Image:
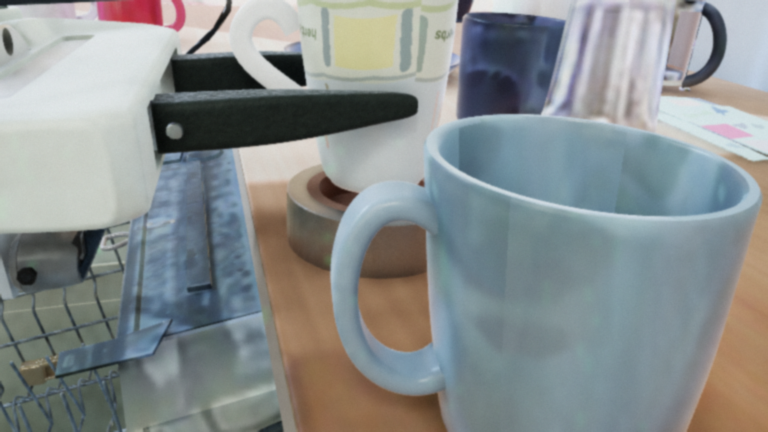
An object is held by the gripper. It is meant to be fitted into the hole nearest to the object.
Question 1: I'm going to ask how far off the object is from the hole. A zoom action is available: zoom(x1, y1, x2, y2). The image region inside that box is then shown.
zoom(240, 0, 540, 300)
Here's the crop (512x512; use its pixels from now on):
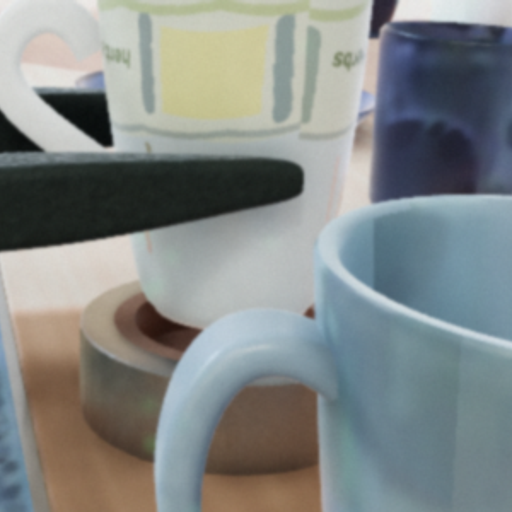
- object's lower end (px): (231, 301)
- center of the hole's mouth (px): (230, 320)
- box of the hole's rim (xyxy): [134, 287, 326, 359]
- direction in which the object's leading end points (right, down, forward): [-0.02, 0.91, 0.41]
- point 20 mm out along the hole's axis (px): (235, 256)
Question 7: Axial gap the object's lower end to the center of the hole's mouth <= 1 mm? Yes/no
no
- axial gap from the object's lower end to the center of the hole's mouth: 6 mm
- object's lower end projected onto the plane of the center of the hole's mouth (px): (230, 320)
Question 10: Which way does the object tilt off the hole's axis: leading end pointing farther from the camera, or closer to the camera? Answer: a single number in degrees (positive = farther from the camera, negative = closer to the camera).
0
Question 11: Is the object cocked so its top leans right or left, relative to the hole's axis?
left
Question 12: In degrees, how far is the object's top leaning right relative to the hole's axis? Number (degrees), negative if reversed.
-3
